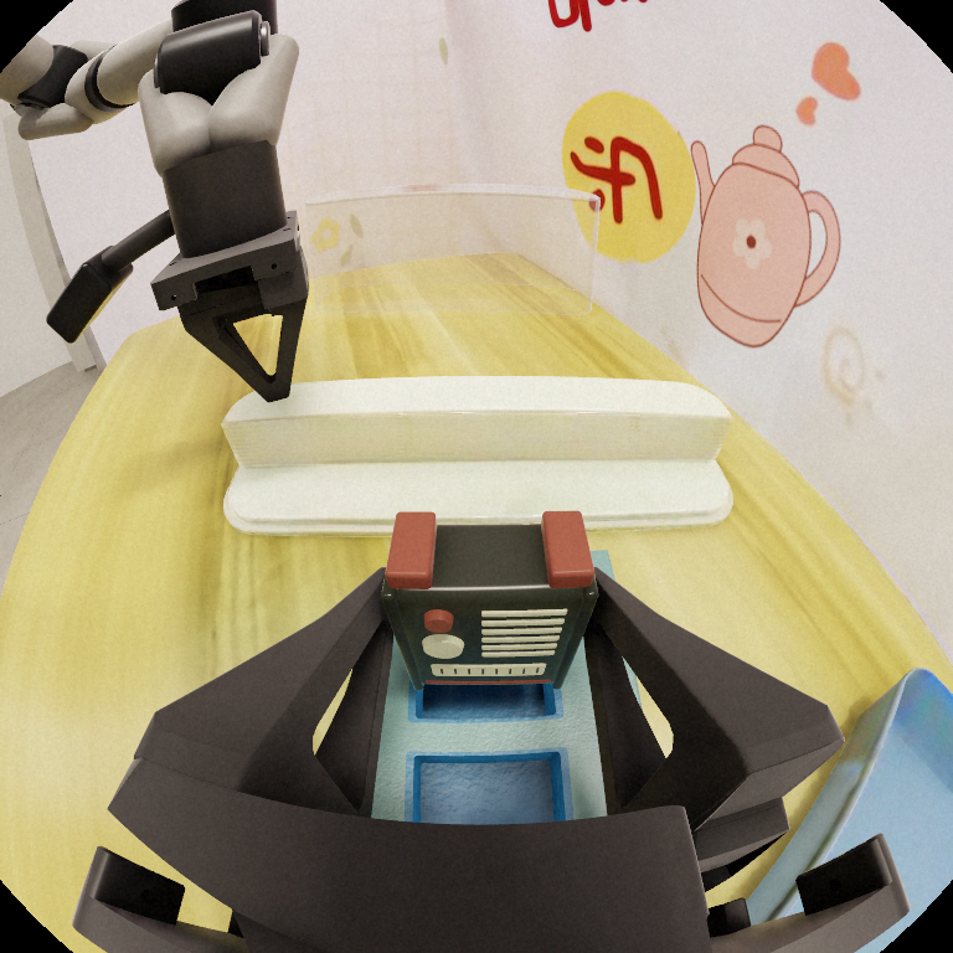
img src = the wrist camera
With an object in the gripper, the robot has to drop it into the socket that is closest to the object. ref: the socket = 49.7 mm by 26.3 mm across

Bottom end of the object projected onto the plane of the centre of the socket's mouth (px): (486, 671)
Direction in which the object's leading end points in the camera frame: [0.01, 0.76, 0.65]
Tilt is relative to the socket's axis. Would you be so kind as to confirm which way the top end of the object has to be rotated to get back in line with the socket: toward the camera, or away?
Toward
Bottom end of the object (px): (487, 660)
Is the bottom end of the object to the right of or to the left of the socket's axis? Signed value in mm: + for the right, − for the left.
0.1
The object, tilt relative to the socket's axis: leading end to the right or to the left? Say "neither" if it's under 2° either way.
neither
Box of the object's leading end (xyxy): [415, 627, 560, 691]
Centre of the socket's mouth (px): (485, 684)
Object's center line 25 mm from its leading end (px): (488, 625)
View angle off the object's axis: 25°
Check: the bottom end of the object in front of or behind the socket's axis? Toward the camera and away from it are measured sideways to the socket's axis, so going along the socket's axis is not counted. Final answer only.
Behind
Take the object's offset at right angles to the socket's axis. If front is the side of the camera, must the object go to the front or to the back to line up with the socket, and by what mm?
To the front, 5.4 mm.
